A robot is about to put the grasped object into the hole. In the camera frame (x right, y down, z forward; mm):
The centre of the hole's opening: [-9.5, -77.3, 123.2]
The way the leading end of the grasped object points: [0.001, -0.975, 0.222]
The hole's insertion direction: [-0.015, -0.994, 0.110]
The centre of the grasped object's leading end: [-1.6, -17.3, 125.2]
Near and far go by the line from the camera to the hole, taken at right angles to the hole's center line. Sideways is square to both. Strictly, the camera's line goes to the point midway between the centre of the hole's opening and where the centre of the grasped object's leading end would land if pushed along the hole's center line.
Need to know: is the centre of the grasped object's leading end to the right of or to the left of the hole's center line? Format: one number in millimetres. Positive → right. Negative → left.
7.4
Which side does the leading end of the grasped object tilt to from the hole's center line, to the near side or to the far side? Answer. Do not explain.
Far side
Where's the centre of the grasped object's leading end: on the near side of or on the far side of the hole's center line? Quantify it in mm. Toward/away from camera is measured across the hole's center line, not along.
8.4 mm to the far side
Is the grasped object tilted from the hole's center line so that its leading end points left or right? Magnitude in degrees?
1° right
